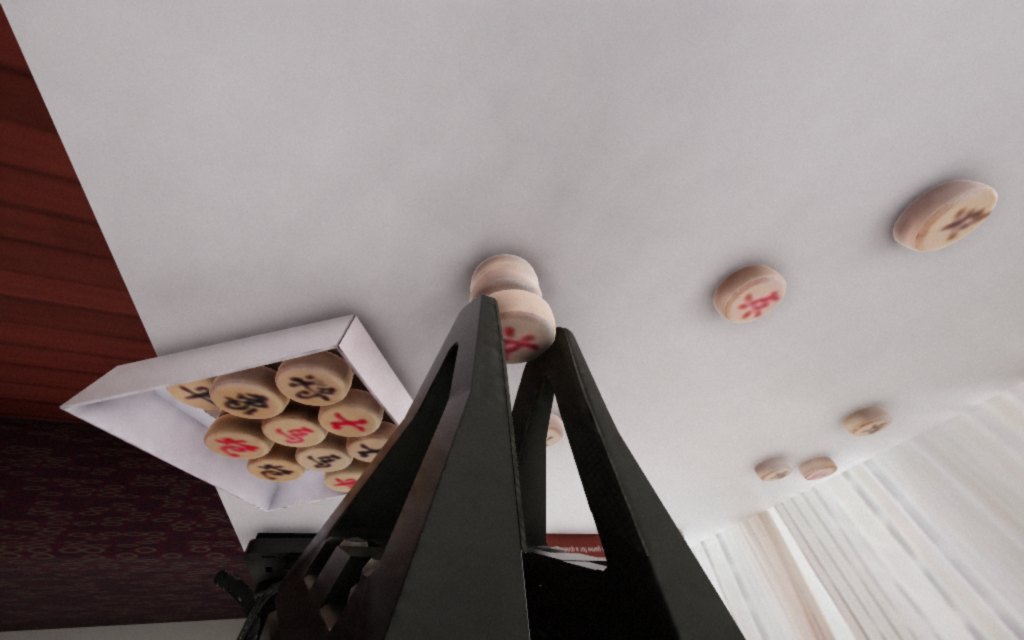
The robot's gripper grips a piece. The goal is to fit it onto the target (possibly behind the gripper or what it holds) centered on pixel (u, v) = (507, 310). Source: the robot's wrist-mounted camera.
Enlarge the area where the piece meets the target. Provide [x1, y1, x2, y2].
[410, 200, 570, 360]
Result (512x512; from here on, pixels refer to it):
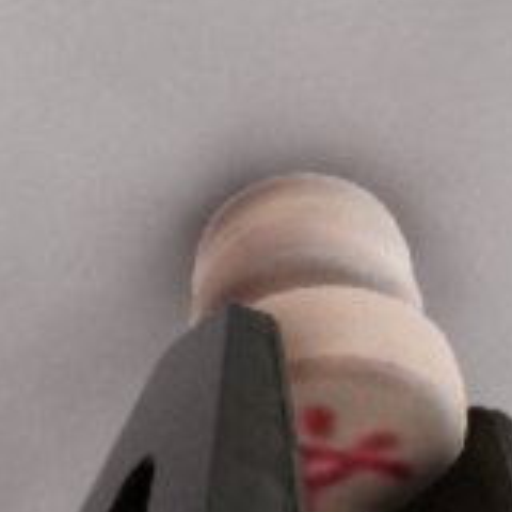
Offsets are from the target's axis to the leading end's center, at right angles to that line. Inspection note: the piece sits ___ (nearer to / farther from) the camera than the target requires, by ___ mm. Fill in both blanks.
Nearer to, 6.1 mm
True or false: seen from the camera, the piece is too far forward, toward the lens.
True
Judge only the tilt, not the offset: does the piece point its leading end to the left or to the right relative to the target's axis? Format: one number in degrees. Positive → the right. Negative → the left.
2.7
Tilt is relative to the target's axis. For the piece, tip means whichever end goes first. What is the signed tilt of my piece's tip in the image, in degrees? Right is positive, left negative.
2.7°
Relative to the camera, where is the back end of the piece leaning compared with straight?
Away from the camera
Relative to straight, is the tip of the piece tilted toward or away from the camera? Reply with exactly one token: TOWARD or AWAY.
TOWARD
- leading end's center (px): [323, 375]
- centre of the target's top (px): [311, 354]
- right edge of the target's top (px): [424, 338]
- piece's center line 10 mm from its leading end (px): [329, 453]
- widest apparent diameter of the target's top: 228 px
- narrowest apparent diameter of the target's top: 176 px
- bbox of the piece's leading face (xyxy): [192, 278, 452, 456]
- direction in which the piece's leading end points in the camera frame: [-0.06, -0.74, 0.67]
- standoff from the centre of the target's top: 11.0 mm
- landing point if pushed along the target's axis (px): [313, 309]
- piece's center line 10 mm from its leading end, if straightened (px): [333, 444]
